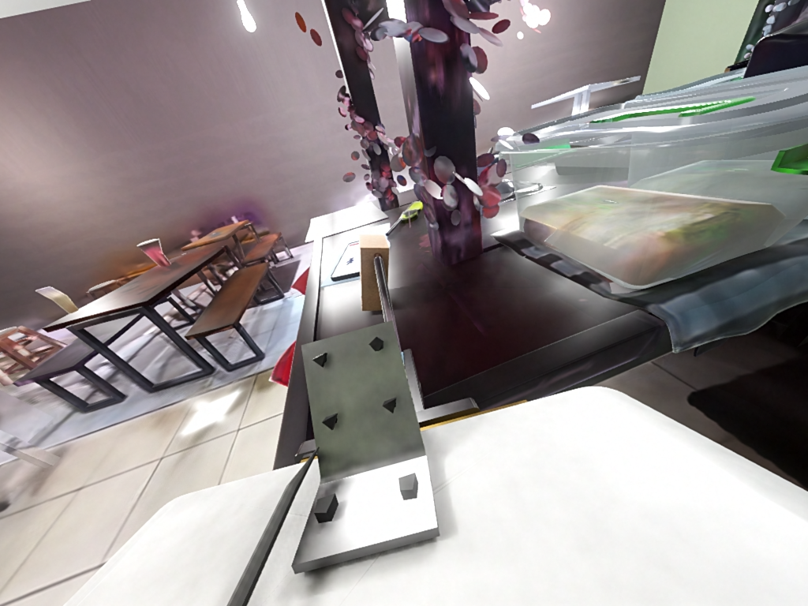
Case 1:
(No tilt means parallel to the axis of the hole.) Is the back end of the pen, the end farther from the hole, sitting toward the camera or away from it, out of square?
Away from it

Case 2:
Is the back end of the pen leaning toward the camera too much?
No
